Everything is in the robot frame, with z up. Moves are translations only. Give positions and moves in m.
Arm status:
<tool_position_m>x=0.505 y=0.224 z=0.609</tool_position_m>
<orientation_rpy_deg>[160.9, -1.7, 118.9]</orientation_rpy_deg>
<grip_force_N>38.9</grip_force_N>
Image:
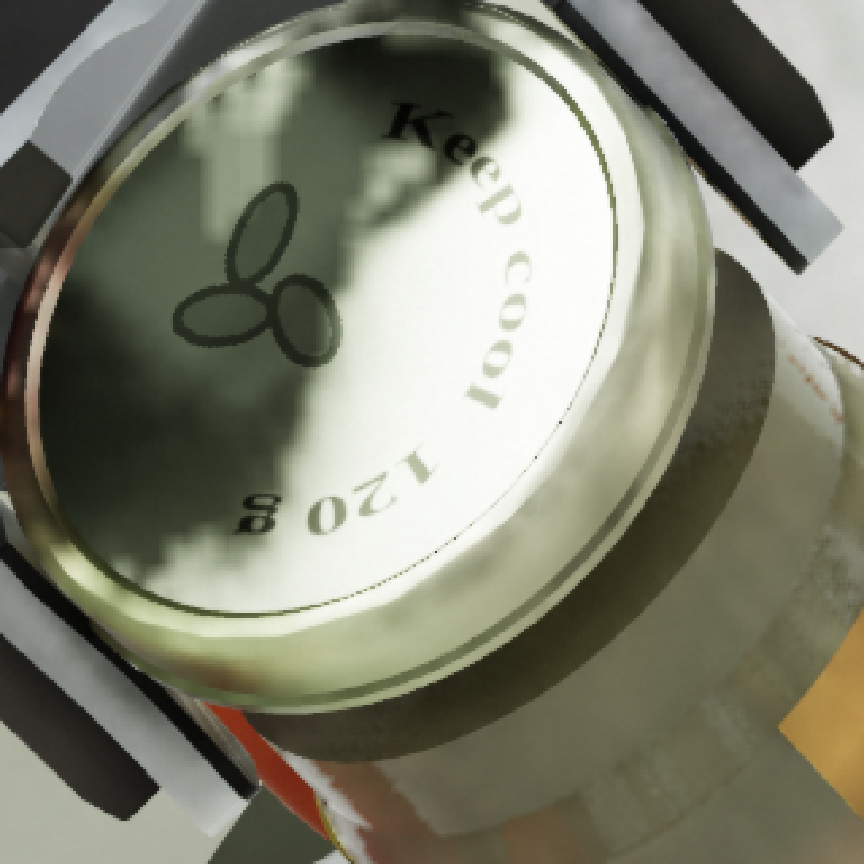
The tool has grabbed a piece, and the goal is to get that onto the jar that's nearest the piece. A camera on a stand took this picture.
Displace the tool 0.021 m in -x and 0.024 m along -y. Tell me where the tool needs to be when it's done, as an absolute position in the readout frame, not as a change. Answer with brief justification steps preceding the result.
Now at x=0.505 y=0.224 z=0.609
Move by x=-0.021 y=-0.024 z=0.000
x: 0.505 - 0.021 = 0.484
y: 0.224 - 0.024 = 0.200
z: 0.609 + 0.000 = 0.609
Answer: x=0.484 y=0.200 z=0.609
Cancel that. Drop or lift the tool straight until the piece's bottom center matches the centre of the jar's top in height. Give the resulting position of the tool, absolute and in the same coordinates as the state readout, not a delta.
x=0.505 y=0.224 z=0.588
